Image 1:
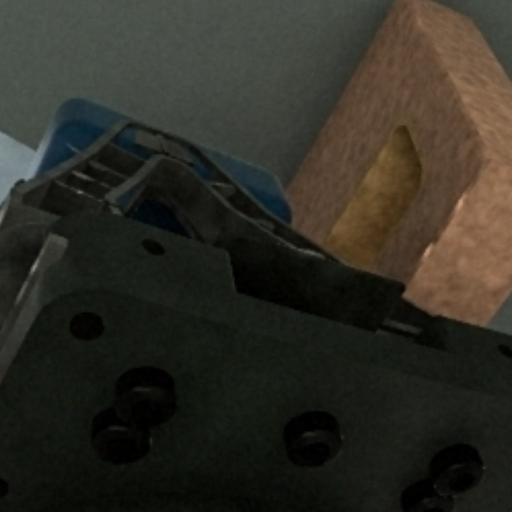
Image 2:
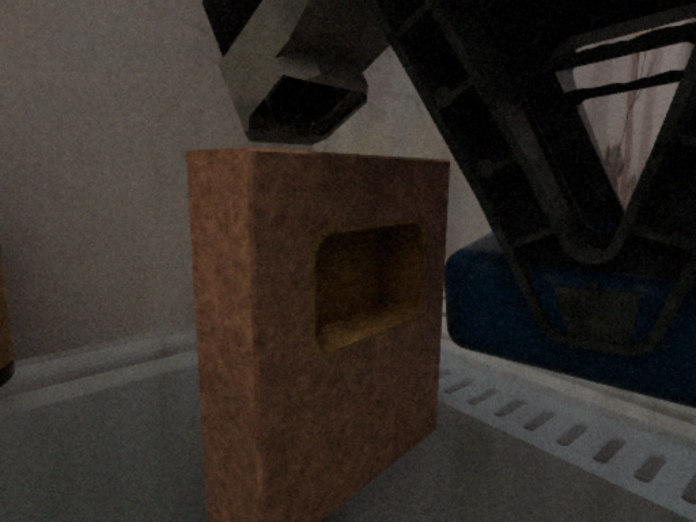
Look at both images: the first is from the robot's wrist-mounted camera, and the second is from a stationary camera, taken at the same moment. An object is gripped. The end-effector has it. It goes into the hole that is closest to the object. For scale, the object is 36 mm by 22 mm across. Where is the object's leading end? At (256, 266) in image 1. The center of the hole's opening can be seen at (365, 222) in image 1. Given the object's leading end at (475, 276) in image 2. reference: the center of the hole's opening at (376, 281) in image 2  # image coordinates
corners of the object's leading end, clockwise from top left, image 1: (284, 179), (301, 218), (226, 355), (216, 307)
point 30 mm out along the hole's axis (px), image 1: (231, 170)
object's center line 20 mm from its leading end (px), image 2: (566, 289)
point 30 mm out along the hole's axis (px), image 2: (504, 308)
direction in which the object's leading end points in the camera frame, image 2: [-0.75, -0.11, 0.66]
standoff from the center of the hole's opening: 15.6 mm
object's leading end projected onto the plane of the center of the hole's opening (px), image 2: (419, 267)
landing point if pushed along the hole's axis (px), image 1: (322, 290)
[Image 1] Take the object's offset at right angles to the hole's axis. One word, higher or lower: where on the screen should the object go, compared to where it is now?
higher
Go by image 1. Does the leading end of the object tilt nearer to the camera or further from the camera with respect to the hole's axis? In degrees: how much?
1.4° further
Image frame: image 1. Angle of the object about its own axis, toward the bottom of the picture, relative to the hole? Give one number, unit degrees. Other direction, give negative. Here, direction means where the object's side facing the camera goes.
-9.3
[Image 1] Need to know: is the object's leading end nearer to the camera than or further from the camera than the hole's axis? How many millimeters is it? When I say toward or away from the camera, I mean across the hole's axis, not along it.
8.4 mm further
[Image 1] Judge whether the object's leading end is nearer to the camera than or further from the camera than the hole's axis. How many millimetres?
8.4 mm further
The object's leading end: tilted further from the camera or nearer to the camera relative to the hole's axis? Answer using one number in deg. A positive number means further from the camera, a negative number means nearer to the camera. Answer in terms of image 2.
0.5
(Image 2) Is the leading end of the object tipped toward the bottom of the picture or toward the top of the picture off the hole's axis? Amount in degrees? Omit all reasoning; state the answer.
1.4° down
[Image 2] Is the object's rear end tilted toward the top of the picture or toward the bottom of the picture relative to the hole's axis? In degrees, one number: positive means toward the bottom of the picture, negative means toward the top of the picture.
-1.4
